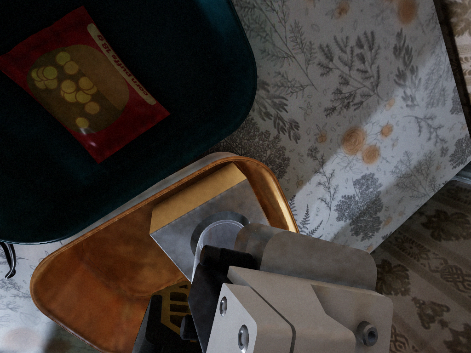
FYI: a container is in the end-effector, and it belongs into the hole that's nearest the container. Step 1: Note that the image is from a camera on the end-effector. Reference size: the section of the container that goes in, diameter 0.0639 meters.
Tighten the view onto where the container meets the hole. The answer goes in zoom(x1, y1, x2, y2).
zoom(180, 180, 290, 290)
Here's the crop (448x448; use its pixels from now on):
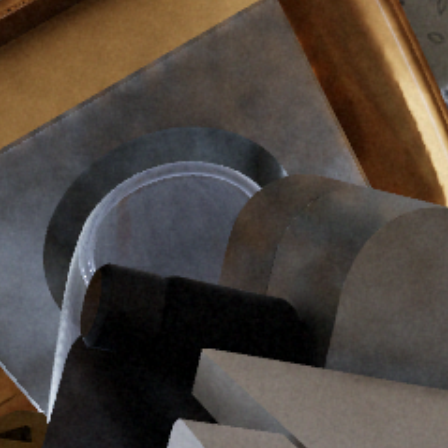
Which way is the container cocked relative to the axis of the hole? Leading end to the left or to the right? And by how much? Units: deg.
Right, 4°
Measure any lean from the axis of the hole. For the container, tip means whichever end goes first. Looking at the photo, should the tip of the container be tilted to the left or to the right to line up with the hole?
To the left.
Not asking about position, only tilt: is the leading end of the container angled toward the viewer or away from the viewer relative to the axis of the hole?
Toward
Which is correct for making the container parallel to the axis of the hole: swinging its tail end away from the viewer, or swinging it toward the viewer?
Toward
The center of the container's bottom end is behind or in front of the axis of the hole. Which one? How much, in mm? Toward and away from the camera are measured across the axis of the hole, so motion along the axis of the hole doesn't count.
In front, 4.5 mm
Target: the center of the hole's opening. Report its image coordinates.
(175, 242)
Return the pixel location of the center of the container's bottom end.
(178, 241)
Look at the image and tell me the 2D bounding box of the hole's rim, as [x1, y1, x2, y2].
[43, 127, 298, 349]
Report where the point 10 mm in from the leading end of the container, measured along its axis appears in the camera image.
(185, 269)
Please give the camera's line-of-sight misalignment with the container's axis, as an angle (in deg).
41°
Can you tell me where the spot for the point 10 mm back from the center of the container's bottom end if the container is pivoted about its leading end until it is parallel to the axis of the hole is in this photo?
(187, 267)
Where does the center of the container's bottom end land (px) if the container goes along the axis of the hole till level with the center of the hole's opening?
(172, 228)
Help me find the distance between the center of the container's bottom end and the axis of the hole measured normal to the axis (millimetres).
4.6 mm
